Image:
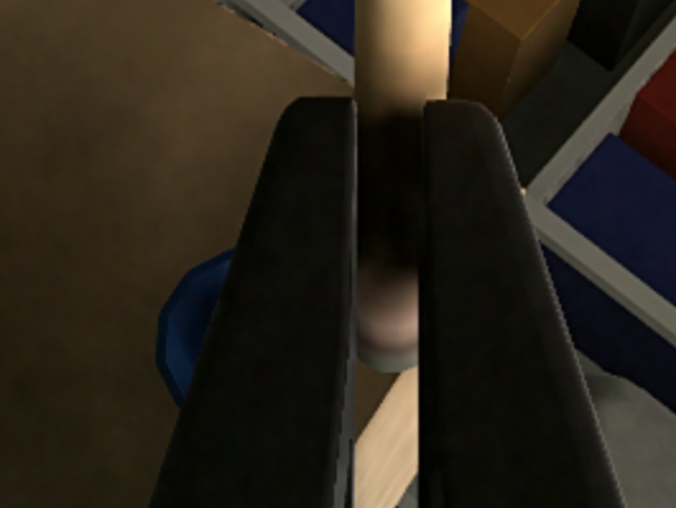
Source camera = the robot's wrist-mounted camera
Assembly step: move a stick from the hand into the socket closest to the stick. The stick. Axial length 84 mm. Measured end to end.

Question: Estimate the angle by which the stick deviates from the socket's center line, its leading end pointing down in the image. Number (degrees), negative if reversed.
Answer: 23.9
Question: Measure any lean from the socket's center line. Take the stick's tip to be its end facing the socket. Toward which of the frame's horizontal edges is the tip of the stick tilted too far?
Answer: Toward the bottom edge
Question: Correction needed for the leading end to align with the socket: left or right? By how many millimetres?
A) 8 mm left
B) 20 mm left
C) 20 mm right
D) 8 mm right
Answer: A
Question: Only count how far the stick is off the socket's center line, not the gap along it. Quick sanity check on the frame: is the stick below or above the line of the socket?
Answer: Below
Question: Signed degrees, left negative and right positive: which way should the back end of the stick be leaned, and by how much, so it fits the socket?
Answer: -1.5°
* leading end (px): (392, 338)
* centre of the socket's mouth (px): (250, 340)
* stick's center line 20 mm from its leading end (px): (399, 98)
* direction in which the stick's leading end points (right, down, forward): [-0.03, 0.72, 0.69]
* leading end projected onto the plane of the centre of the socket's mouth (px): (393, 352)
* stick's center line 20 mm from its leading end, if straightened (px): (387, 246)
